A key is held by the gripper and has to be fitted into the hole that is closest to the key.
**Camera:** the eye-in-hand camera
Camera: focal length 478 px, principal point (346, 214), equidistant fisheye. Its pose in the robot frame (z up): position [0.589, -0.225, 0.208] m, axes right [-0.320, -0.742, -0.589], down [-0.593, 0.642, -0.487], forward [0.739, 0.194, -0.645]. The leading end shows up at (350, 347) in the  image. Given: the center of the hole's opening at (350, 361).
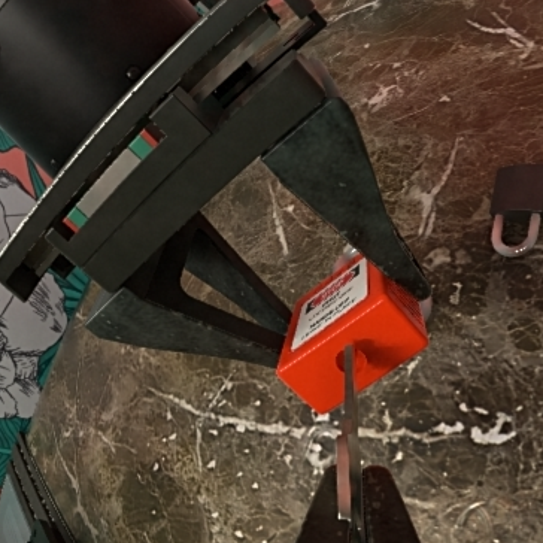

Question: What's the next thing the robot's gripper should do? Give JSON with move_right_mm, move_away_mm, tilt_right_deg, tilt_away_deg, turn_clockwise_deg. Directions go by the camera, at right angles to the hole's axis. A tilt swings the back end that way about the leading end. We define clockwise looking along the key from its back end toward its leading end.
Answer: {"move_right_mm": 0.2, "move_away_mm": 5.0, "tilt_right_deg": -2, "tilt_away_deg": -10, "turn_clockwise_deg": 0}
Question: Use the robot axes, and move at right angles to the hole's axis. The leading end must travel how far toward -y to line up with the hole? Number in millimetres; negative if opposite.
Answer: -3.3
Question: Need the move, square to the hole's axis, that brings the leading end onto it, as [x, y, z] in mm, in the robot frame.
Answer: [-1.9, 3.3, -3.3]
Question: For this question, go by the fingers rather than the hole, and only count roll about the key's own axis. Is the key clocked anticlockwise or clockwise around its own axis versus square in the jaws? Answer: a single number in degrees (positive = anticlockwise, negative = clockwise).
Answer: 10.6
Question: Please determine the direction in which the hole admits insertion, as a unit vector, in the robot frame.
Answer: [0.86, 0.00, -0.51]
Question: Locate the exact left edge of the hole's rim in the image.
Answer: (335, 360)
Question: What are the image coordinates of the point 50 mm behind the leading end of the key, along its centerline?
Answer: (352, 518)
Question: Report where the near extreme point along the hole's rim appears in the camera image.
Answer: (351, 348)
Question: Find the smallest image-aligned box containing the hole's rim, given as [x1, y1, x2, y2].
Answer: [335, 348, 366, 374]
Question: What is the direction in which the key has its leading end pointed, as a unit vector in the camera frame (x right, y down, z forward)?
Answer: [0.00, -0.42, 0.91]
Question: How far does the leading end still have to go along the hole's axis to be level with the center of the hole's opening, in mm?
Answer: 1.3 mm
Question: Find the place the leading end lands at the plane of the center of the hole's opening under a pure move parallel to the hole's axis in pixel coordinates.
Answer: (350, 345)
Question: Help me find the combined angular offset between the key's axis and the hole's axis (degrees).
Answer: 9.8°
